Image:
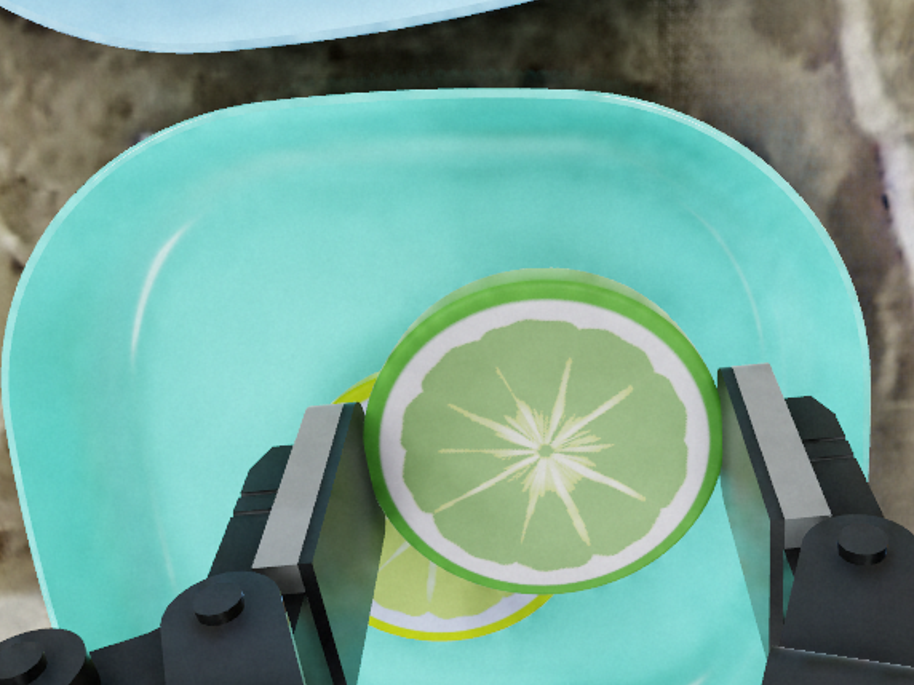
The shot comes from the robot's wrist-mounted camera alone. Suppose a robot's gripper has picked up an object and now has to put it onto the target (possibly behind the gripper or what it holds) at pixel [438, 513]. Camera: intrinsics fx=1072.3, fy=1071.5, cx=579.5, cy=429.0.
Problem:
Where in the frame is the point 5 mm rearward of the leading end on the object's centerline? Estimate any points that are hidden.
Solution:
(545, 440)

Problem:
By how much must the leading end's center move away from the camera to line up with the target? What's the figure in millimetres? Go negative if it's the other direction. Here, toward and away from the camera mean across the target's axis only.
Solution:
26

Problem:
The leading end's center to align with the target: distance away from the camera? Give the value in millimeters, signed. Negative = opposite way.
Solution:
26

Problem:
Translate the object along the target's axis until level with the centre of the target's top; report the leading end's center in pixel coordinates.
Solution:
(541, 377)

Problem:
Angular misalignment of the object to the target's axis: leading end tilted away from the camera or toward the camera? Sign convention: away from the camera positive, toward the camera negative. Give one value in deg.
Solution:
-8

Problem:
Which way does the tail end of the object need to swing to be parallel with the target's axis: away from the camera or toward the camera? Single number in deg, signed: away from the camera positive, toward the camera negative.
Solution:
-8

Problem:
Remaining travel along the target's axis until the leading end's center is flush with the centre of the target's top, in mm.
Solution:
21 mm

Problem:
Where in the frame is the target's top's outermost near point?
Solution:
(444, 368)

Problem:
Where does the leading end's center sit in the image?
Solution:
(544, 423)
